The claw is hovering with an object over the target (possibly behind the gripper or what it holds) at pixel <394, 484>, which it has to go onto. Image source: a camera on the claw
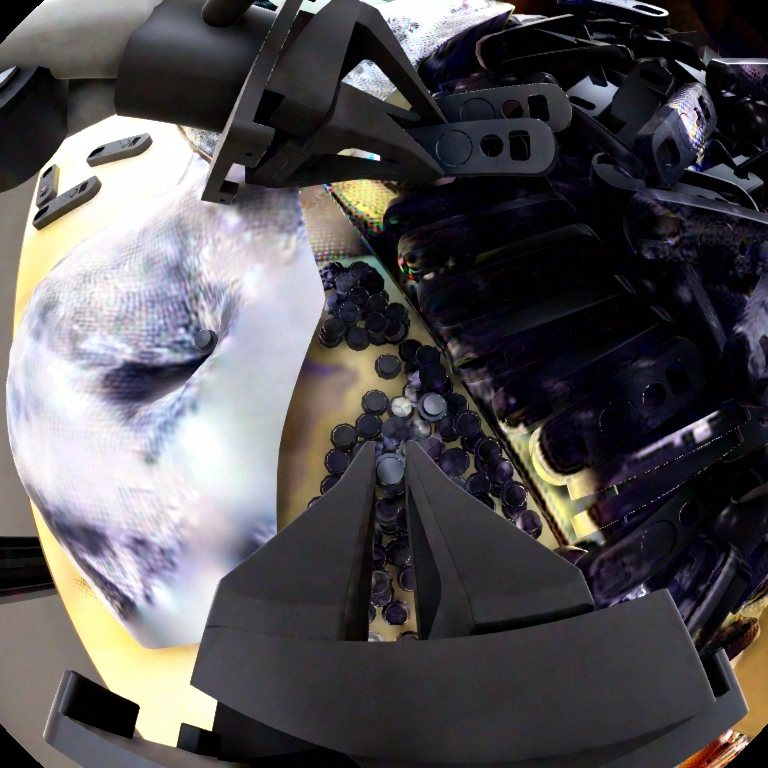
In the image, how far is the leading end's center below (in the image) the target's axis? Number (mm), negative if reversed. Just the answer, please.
-3.8
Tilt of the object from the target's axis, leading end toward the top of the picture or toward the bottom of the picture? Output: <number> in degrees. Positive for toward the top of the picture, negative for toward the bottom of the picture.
-1
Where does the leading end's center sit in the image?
[389, 471]
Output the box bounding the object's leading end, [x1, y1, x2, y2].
[371, 453, 408, 490]
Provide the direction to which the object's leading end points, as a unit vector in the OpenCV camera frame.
[-0.02, 0.32, 0.95]
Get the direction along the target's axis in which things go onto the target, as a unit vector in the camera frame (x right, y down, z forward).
[-0.03, 0.30, 0.95]
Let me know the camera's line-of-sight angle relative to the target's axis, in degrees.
4
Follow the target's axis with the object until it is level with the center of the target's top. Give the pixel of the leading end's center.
[387, 475]
